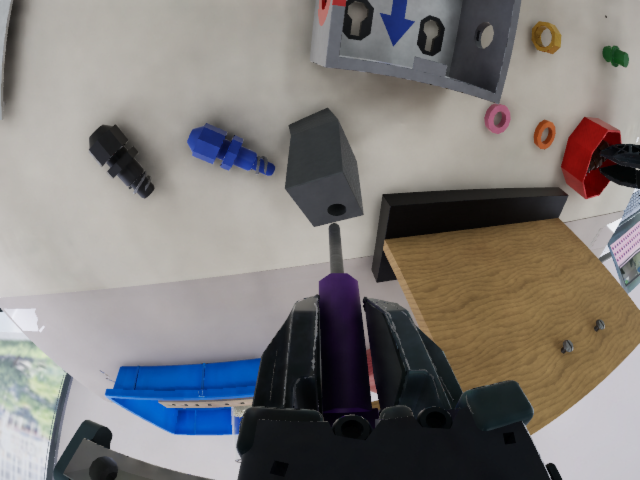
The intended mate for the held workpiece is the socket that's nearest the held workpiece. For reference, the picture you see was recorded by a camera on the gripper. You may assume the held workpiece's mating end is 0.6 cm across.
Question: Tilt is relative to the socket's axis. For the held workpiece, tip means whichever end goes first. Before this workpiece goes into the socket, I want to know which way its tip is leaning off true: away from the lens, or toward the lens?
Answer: Away from the lens
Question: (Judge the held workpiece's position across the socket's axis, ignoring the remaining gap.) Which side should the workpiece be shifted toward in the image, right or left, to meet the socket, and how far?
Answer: Right, 2 mm
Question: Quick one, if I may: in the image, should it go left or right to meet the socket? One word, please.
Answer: right
